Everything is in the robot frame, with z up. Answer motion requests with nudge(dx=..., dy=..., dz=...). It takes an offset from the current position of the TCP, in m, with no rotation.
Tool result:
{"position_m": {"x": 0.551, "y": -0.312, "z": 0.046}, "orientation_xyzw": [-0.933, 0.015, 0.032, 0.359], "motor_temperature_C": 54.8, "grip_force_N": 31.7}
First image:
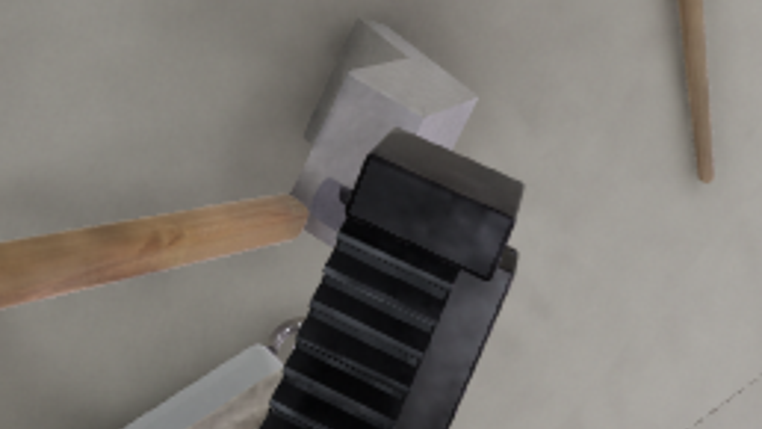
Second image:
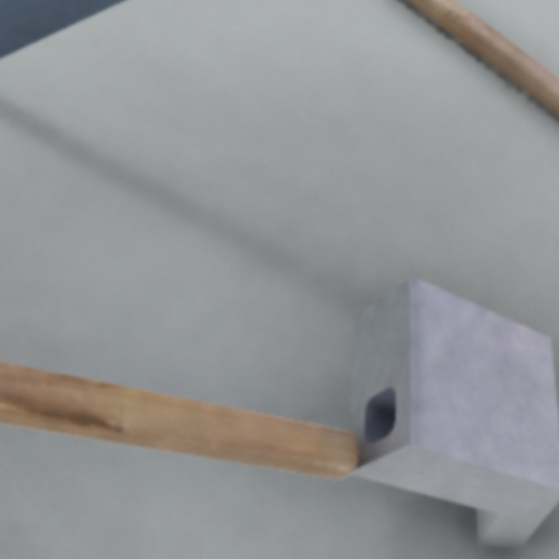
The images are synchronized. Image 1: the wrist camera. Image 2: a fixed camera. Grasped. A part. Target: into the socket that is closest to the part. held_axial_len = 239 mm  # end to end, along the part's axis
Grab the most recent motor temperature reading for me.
54.8 C
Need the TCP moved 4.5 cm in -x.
nudge(dx=-0.045, dy=0.000, dz=0.000)
